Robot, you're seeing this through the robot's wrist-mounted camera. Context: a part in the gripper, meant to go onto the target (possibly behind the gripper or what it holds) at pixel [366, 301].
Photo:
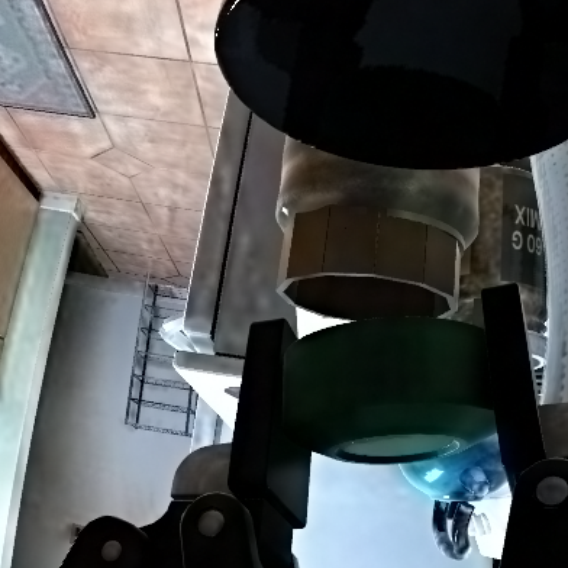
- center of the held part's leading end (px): (391, 356)
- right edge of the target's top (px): (457, 309)
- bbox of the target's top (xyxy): [278, 272, 457, 324]
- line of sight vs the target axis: 74°
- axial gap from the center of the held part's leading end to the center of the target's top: 10 mm
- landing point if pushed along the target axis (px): (395, 306)
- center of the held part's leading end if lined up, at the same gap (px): (361, 352)
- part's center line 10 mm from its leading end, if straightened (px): (386, 408)

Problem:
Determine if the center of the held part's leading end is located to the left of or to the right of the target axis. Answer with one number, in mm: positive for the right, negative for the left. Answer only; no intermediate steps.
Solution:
+6

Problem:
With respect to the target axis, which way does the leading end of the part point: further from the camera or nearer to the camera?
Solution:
further

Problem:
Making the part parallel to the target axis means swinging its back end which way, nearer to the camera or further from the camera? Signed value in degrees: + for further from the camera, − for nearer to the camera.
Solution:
+8

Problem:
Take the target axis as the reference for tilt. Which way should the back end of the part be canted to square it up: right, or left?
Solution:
It should be canted left.
